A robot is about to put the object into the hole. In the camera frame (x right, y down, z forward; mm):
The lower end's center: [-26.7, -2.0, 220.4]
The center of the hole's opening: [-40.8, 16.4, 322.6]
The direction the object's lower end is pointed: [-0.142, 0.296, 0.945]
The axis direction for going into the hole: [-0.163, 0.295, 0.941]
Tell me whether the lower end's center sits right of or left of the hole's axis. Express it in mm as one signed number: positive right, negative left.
-3
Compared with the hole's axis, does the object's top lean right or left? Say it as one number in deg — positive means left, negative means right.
1.2
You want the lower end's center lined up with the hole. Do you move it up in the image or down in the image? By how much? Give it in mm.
Up, 13 mm
